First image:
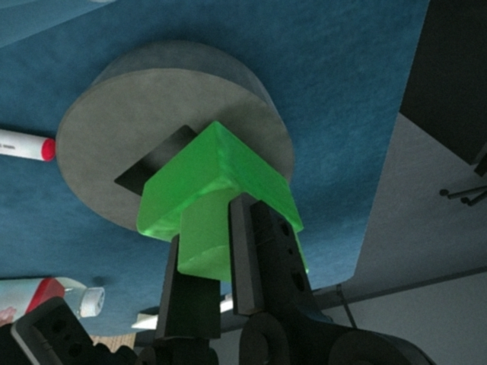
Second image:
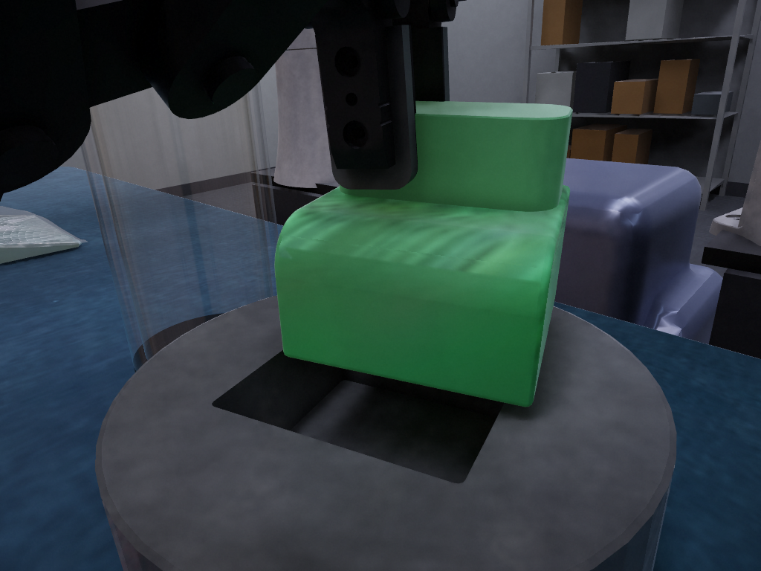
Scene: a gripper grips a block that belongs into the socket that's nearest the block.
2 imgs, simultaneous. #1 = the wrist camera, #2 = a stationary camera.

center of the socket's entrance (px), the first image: [189, 184]
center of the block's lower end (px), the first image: [219, 180]
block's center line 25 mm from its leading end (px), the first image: [222, 215]
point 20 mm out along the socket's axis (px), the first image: [188, 209]
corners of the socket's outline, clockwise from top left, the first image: [112, 181], [185, 123], [255, 187], [192, 223]
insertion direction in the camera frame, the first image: [-0.14, -0.72, 0.68]
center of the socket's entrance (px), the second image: [382, 373]
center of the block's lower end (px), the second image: [431, 325]
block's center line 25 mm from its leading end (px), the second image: [433, 245]
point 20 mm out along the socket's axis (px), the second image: [379, 305]
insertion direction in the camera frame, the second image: [0.04, 0.93, 0.38]
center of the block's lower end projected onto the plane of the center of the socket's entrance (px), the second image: [431, 343]
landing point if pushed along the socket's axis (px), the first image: [219, 174]
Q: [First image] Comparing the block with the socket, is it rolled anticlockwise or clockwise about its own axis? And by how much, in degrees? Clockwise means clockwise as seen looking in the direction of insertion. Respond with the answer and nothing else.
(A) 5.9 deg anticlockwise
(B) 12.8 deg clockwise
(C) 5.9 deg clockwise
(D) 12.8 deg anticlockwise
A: A
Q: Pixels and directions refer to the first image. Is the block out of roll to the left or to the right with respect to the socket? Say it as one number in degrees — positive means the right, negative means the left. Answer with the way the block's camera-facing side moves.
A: -5.9
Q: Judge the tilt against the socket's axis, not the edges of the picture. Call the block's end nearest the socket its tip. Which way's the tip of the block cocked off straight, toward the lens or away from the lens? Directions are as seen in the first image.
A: Toward
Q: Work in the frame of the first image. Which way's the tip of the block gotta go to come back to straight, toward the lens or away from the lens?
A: Away
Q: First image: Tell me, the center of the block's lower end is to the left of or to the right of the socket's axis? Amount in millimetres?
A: 19 mm right
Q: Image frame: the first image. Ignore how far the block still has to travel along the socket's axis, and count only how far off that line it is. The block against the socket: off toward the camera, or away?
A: toward the camera
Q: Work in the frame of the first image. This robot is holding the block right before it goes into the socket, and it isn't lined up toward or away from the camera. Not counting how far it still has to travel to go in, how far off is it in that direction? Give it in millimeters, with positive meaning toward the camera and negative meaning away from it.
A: +10 mm
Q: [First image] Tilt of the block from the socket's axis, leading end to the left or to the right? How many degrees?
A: 0.3 deg left
